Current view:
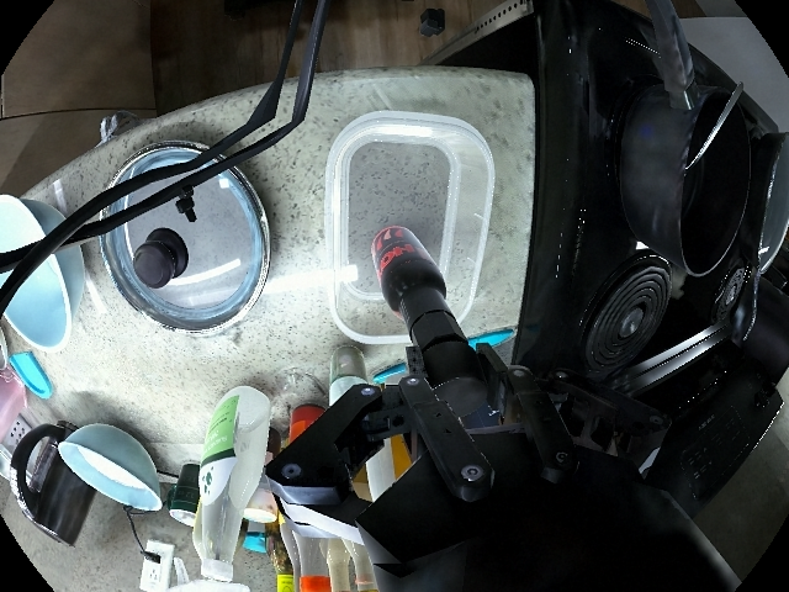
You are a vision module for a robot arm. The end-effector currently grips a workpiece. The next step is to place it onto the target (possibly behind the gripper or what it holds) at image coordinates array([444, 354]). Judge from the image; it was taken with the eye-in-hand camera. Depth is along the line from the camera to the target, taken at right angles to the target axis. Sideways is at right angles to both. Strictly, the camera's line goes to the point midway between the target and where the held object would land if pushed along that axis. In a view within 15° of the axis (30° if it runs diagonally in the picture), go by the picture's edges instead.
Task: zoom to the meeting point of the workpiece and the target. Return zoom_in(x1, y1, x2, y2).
zoom_in(390, 320, 520, 450)
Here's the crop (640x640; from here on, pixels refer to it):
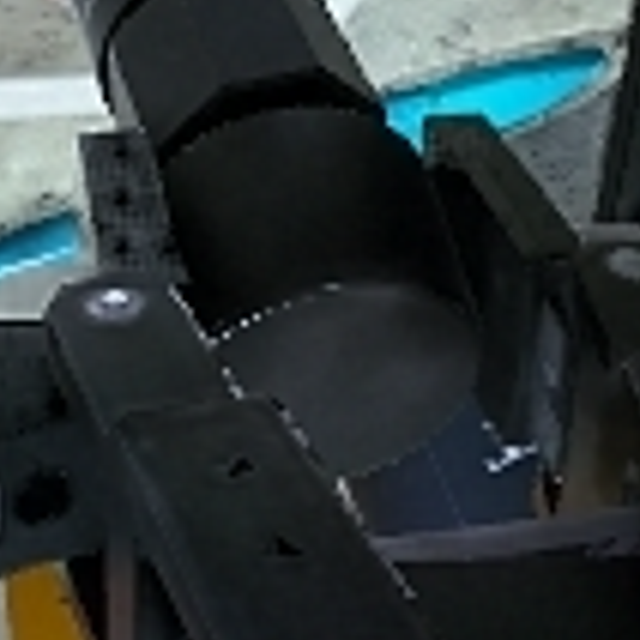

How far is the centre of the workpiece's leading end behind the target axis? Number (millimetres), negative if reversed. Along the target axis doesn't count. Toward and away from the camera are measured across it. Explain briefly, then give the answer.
Leading end at (282, 221), target at (270, 171)
Gap along the axis ≈ 3.3 mm
Pushed straight on, it lands at (273, 202)
Its miss has a component of 29.4 px away from the viewer
Scale that way ≈ 6.22 px/mm
Offset = 29.4 / 6.22 = 4.7 mm
Final answer: 4.7

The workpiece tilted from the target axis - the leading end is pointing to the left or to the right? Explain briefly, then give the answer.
Leading end at (282, 221)
20 mm back along its center line: (315, 354)
If it were straight, that would be at (339, 348)
The difference has a component of 24.0 px to the left
At about 9.79 px/mm, that's 24.0 / 9.79 = 2.5 mm
Its back end leans asin(2.5 / 20) = 7° that way, so its leading end points to the right
Final answer: Right

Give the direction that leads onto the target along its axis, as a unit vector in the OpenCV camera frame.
[-0.17, -0.49, 0.86]

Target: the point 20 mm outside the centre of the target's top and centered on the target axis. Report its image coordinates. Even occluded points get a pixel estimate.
(327, 294)

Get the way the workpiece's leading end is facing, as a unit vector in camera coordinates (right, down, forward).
[-0.04, -0.52, 0.86]

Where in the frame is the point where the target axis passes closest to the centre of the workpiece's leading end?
(279, 190)

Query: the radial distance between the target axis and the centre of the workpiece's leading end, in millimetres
4.9

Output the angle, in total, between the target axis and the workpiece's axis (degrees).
7
